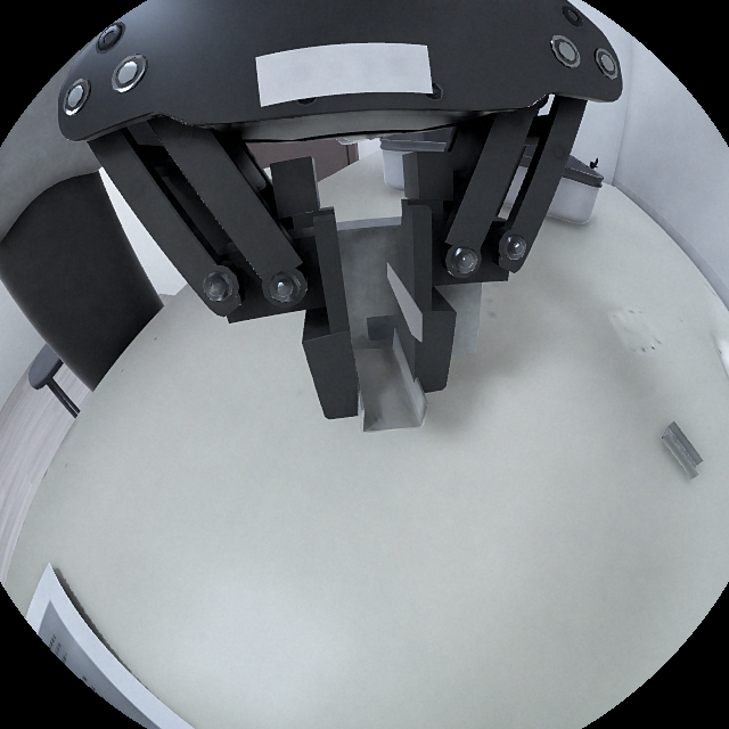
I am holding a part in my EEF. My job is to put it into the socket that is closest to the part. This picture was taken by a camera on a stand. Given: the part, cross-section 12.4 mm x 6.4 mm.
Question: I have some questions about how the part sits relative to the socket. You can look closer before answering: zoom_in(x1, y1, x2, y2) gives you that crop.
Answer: zoom_in(300, 290, 460, 450)
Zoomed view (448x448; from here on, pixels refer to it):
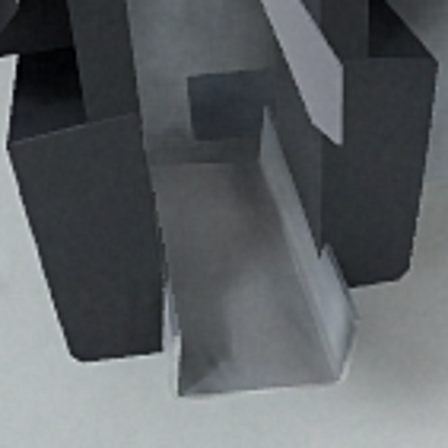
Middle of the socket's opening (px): [256, 103]
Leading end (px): [200, 138]
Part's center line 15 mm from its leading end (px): [230, 242]
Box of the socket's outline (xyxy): [186, 62, 323, 142]
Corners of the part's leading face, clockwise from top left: [134, 110], [269, 106], [262, 165], [133, 170]
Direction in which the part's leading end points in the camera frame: [-0.13, -0.60, 0.79]
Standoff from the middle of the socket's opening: 5.7 mm
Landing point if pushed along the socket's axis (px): [196, 110]
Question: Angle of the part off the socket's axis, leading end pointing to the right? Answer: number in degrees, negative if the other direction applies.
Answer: -4
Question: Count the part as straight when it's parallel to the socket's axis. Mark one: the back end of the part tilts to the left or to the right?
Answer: right
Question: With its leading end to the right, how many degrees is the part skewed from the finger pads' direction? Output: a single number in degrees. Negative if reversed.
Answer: 0
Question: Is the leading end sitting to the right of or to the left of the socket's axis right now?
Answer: Left
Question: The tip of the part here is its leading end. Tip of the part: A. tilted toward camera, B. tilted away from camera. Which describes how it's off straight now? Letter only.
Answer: A
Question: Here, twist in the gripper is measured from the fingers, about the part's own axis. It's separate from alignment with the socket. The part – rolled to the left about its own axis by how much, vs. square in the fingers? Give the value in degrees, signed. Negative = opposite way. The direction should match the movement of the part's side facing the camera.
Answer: -7
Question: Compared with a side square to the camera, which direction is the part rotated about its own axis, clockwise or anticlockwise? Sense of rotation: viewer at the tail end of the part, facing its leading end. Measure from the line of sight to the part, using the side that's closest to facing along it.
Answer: Clockwise
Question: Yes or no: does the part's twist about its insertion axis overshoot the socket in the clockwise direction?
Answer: Yes
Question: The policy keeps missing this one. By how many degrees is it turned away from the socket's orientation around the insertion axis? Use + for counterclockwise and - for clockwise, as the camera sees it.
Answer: -7°
